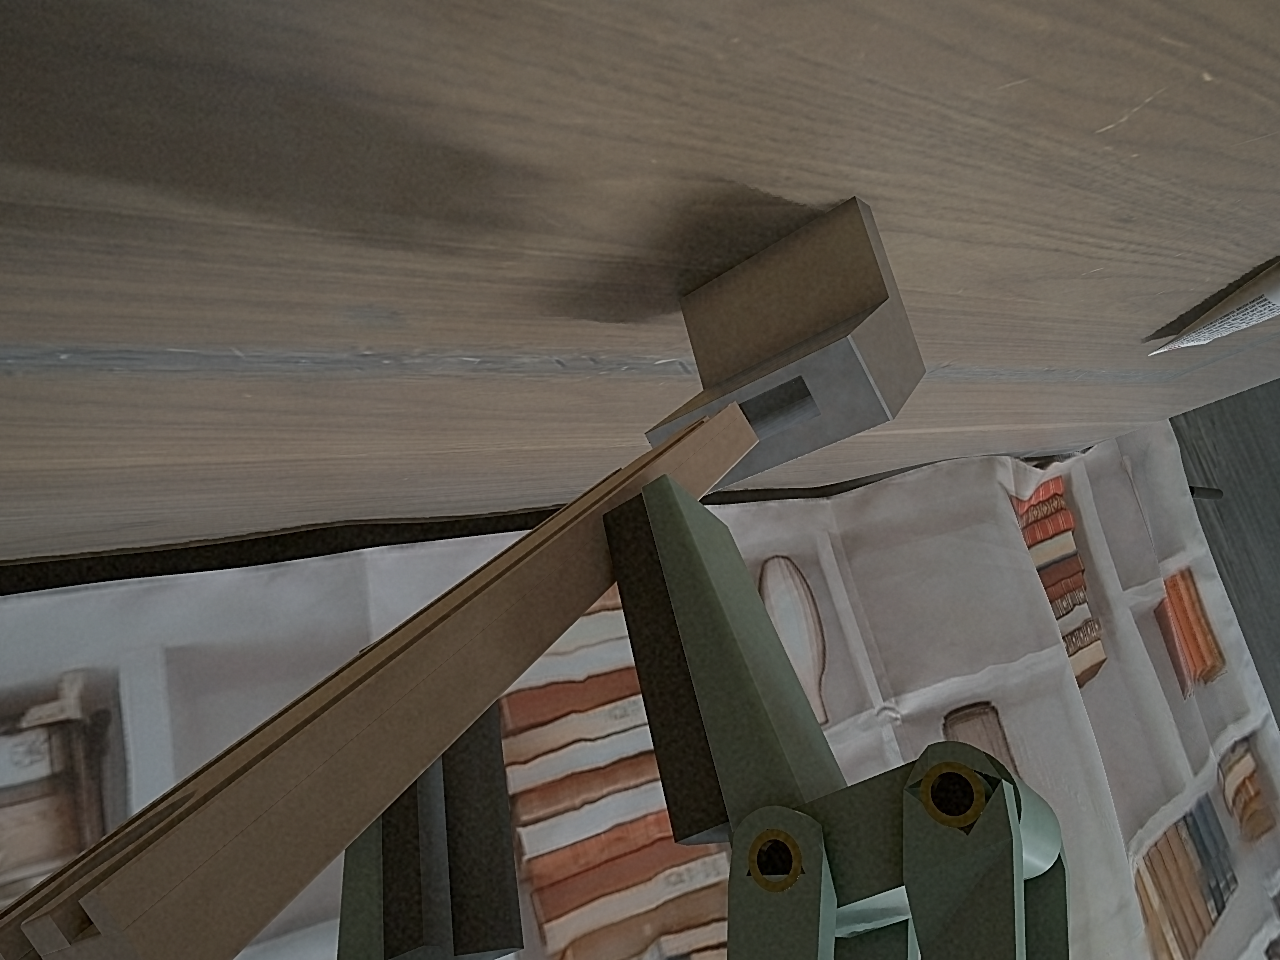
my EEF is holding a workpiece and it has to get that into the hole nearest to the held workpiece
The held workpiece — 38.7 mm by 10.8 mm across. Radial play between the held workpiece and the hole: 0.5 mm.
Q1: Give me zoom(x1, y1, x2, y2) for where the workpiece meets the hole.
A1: zoom(180, 210, 810, 840)
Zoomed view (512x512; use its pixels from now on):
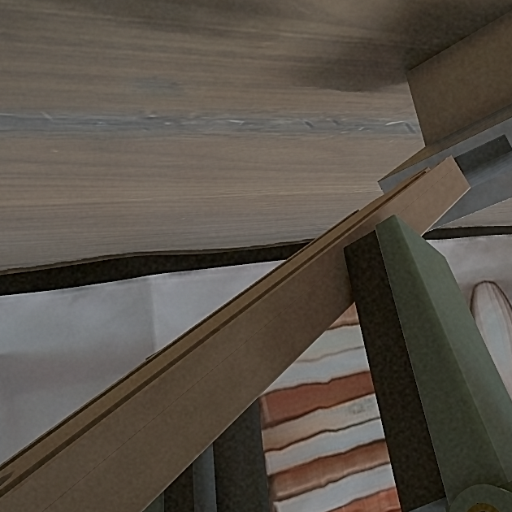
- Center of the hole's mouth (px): (462, 172)
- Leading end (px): (427, 185)
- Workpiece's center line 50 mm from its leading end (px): (360, 240)
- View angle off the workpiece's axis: 25.8°
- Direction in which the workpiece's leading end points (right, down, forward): [0.41, -0.32, 0.86]
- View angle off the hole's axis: 28.9°
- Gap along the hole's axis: 20.0 mm
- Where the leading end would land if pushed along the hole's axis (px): (451, 165)
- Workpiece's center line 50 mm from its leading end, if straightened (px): (348, 252)
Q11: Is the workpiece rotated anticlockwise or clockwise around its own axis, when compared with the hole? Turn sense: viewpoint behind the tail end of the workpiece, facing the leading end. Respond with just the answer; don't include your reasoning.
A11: Anticlockwise
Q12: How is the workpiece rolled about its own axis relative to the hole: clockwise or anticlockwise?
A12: Anticlockwise
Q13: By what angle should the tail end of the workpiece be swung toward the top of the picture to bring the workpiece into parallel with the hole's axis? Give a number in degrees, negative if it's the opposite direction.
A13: -4.8
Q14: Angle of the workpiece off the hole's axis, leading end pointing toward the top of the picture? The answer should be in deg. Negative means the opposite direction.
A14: -4.8
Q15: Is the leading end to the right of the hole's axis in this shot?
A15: No
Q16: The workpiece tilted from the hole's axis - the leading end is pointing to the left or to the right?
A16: Left
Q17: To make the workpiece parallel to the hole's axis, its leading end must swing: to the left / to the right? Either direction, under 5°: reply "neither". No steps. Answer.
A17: neither
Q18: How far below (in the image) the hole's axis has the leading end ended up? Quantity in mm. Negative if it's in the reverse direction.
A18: -1.9
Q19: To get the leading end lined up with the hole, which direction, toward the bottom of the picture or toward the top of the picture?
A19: Down
